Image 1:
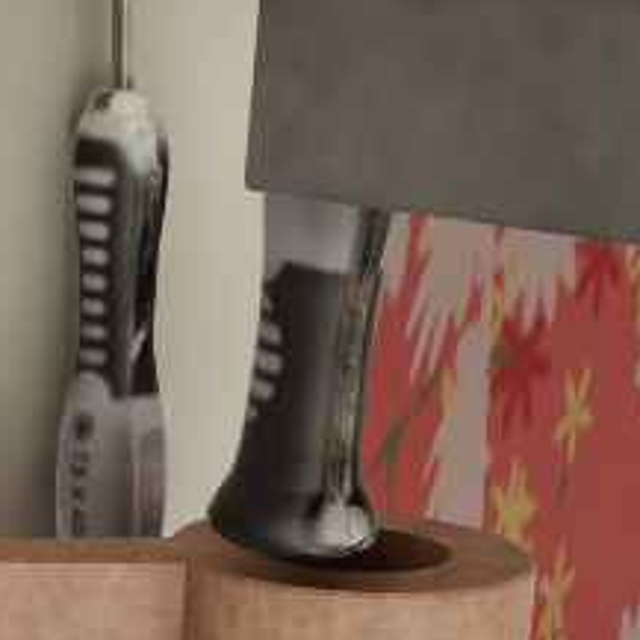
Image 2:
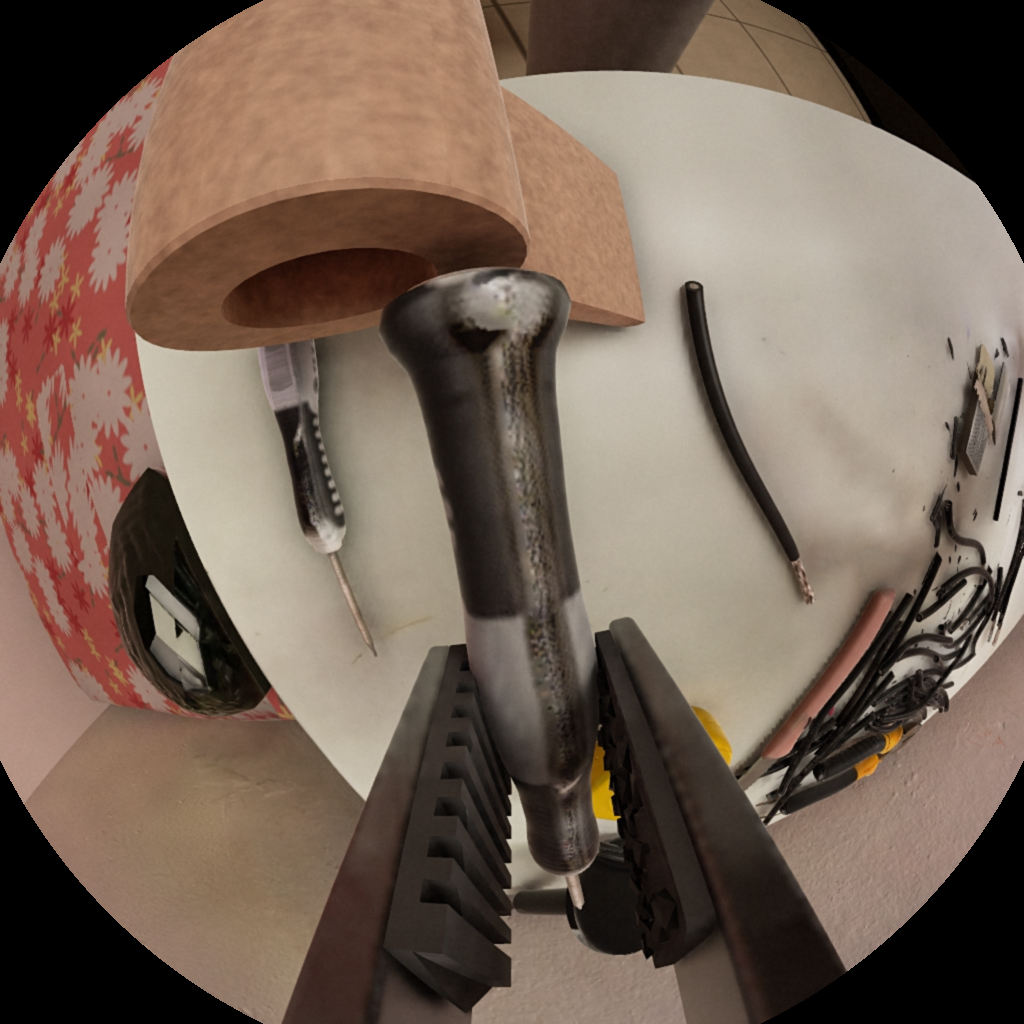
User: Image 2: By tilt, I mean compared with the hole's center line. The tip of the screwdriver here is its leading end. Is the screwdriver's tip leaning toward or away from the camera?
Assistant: It's leaning away from the camera.
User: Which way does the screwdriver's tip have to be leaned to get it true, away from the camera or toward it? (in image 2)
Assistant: Toward
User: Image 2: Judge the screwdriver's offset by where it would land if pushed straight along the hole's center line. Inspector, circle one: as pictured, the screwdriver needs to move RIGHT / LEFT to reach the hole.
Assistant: Left
